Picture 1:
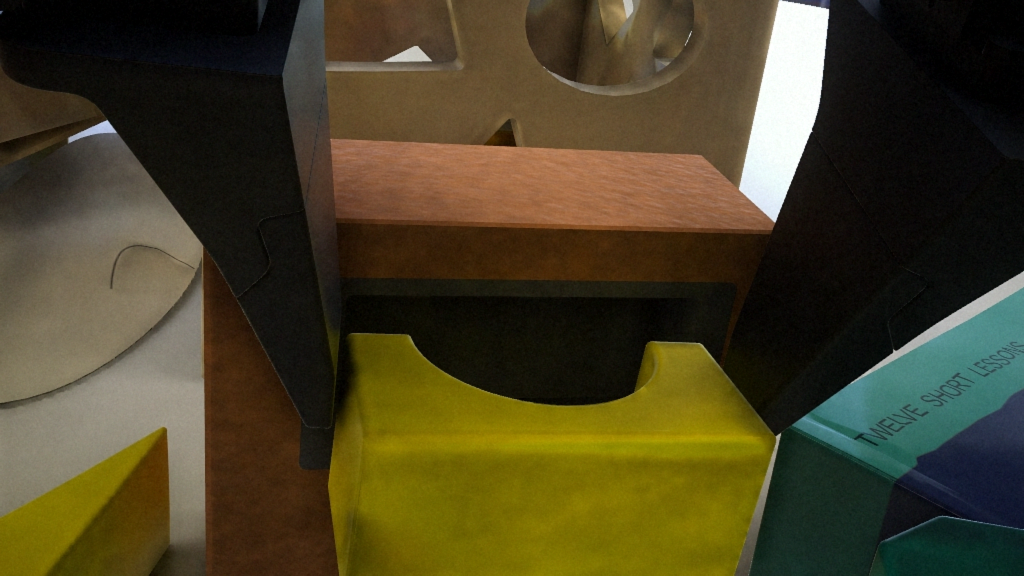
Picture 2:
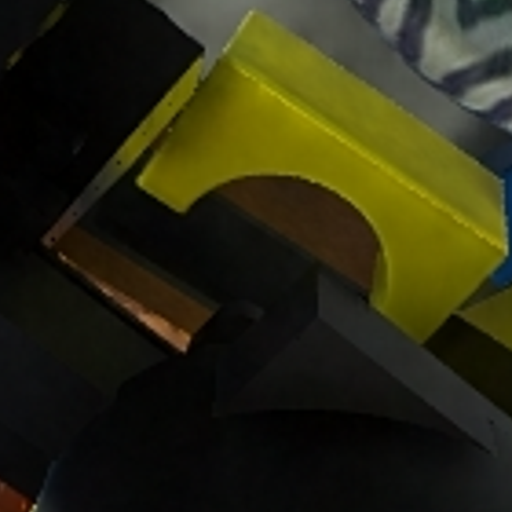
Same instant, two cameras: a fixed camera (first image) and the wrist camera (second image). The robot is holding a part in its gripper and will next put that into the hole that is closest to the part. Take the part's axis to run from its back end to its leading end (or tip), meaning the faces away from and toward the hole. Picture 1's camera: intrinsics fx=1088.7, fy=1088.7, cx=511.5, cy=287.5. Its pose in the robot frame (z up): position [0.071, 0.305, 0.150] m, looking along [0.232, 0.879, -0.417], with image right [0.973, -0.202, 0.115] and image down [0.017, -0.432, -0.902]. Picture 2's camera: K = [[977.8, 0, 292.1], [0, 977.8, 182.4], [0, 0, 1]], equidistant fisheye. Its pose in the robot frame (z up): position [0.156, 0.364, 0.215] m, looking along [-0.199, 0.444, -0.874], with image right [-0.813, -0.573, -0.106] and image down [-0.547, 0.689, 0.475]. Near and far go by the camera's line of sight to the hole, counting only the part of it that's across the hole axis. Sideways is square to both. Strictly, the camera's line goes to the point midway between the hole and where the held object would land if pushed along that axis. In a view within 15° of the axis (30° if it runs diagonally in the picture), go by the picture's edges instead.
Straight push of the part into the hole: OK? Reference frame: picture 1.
Not yet. Twist the part 2.6° counterclockwise, as seen from its back end. Move the part 3 mm right. Then push it straight in.
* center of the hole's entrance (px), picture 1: [519, 375]
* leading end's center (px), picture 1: [517, 412]
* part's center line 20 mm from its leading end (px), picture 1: [547, 482]
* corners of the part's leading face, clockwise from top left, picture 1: [343, 328], [702, 340], [665, 484], [327, 486]
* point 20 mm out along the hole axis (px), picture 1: [545, 439]
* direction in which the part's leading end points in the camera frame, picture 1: [-0.23, -0.43, 0.88]
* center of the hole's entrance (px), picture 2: [246, 267]
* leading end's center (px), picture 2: [286, 237]
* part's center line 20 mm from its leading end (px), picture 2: [346, 163]
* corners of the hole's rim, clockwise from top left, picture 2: [133, 145], [374, 303], [369, 396], [91, 222]
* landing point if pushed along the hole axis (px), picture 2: [257, 270]
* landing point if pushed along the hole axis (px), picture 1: [505, 381]
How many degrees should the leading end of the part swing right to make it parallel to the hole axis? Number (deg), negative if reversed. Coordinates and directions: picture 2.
-1.3
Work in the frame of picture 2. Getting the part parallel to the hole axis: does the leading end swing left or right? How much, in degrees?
left, 1.3°
